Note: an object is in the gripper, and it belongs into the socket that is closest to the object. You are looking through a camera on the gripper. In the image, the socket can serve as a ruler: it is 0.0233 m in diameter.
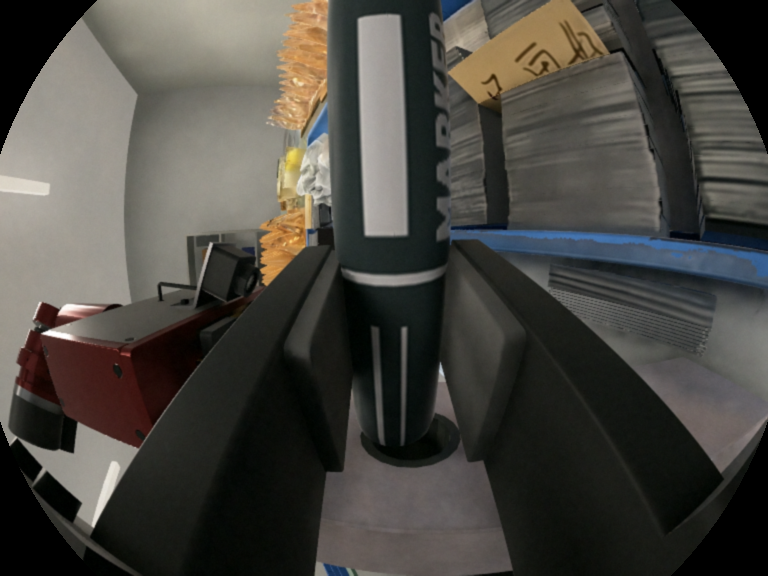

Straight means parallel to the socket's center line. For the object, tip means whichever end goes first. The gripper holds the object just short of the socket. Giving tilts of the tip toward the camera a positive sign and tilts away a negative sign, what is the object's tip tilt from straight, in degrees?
-14.6°
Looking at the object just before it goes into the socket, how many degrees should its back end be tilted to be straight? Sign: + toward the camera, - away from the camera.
-14.6°
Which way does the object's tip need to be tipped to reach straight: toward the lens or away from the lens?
Toward the lens, by 14.6°.
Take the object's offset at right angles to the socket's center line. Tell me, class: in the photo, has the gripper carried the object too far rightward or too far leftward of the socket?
It has carried it too far leftward.
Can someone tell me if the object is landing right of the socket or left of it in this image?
It's landing left of it.
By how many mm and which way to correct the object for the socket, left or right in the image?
4.6 mm right
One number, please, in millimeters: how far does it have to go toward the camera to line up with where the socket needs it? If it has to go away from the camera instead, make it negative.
+1.7 mm
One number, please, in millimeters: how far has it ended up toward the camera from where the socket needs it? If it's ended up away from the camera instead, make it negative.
-1.7 mm
